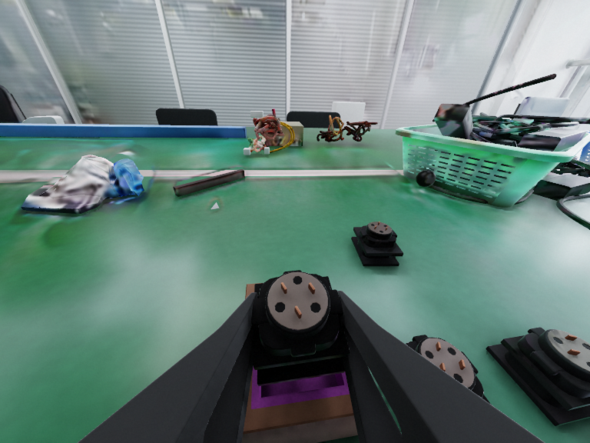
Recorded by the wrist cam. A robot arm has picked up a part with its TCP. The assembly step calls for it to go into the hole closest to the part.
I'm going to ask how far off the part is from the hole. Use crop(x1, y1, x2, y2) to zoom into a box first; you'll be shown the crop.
crop(210, 203, 450, 443)
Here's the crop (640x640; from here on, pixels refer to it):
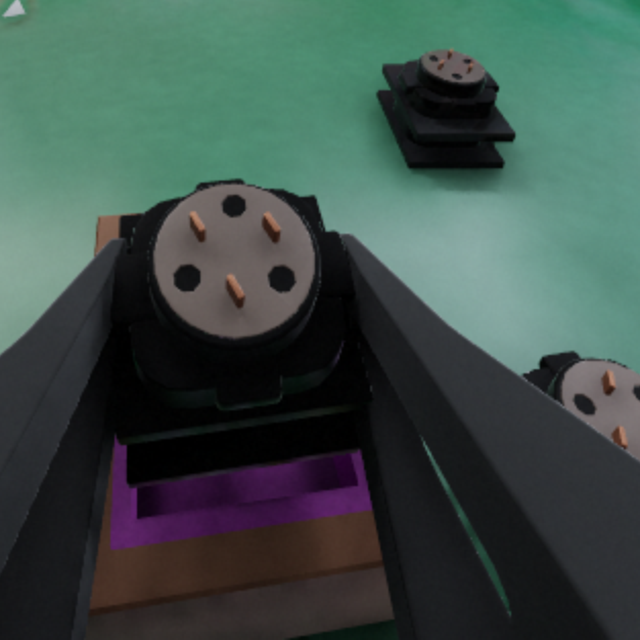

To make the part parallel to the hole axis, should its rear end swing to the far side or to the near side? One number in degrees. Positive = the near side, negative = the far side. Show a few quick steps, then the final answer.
If it were straight, the part would be seen about 30° from end-on
It's seen about 20° from end-on
Its rear end leans 30 - 20 = 10° to the near side, so its bottom points to the far side
So: -10

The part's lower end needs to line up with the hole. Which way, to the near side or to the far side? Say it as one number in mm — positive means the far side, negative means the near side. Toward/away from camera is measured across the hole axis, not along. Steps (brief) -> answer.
Bottom at [229, 338], hole at [231, 374]
Gap along the axis ≈ 17.4 mm
Pushed straight in, it lands at [227, 382]
Its miss has a component of 8.3 px to the near side
Scale that way ≈ 4.66 px/mm
Offset = 8.3 / 4.66 = 1.8 mm
So: 1.8

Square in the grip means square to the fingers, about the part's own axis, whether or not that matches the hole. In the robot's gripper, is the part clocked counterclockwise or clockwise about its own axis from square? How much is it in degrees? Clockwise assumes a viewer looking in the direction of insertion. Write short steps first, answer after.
Across its bottom, its midline runs from [128, 351] to [326, 325]
Square in the fingers, that would run from [129, 339] to [328, 336]
So it's rolled about 6° counterclockwise
So: counterclockwise, 6 deg

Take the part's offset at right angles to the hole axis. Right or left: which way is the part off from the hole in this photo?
It's off to the left.

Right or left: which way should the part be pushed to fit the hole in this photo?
It should be pushed to the right.

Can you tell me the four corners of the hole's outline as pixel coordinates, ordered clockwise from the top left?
[134, 291], [300, 274], [359, 485], [131, 519]

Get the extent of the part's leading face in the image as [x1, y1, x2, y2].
[128, 229, 358, 489]

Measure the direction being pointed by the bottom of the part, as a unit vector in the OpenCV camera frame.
[-0.02, 0.74, 0.67]

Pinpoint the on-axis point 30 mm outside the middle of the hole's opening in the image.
[236, 292]
